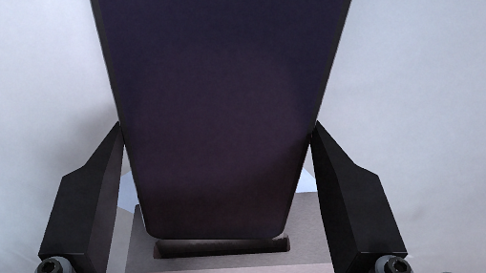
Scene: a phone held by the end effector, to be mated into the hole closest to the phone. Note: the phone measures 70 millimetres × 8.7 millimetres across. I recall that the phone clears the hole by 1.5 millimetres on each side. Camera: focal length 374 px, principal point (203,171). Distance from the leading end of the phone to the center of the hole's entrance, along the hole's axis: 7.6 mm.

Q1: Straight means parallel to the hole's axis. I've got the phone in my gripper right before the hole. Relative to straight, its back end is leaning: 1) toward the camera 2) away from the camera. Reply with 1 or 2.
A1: 1
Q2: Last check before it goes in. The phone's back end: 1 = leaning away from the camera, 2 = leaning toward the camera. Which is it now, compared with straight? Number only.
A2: 2
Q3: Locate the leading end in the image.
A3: (214,233)
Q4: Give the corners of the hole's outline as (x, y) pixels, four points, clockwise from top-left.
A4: (154,240), (288,232), (291,251), (152,259)
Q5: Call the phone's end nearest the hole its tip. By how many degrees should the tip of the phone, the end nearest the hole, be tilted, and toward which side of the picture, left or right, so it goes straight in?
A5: 7° to the right
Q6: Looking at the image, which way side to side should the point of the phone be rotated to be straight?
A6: Right
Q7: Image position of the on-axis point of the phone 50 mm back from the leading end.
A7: (216,172)
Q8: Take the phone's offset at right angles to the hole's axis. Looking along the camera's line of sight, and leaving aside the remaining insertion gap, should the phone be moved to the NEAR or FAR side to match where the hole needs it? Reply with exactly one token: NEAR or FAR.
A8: NEAR
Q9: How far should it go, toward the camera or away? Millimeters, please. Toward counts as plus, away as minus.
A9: +3 mm
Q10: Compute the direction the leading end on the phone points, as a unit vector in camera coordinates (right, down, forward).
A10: [0.01, 0.64, 0.76]
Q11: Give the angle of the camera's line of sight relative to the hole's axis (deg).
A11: 30°
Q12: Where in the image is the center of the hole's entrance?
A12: (220,245)
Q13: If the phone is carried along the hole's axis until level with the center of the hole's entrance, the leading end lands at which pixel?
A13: (216,241)
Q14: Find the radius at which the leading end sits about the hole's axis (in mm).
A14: 4 mm
